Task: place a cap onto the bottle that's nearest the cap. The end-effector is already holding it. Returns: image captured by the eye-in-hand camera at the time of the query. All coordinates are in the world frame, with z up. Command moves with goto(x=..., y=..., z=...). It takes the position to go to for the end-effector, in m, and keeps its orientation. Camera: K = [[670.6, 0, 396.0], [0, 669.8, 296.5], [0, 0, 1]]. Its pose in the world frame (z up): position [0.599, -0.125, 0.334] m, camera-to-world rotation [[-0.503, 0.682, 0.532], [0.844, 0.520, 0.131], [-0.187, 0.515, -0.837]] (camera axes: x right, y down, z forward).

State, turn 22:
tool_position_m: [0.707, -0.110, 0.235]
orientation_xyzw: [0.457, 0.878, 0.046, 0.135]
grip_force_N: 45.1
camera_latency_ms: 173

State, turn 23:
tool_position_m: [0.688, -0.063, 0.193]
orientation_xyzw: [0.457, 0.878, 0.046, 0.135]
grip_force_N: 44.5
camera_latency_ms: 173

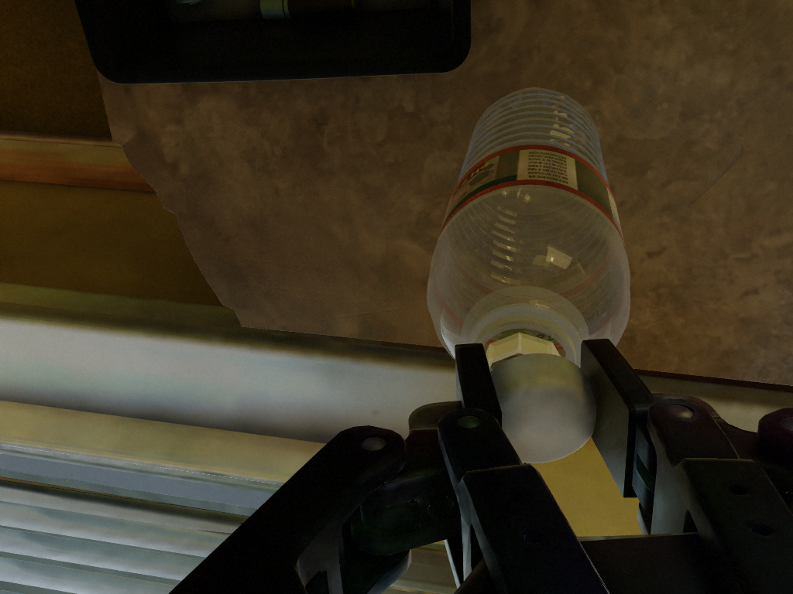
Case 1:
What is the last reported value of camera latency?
173 ms
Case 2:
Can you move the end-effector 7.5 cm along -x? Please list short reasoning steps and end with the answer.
Now at [0.688, -0.063, 0.193]
Move by [-0.075, 0.000, 0.000]
x: 0.688 - 0.075 = 0.613
y: -0.063 + 0.000 = -0.063
z: 0.193 + 0.000 = 0.193
So: goto(x=0.613, y=-0.063, z=0.193)
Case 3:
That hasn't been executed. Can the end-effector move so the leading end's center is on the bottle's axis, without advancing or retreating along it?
goto(x=0.690, y=-0.065, z=0.193)
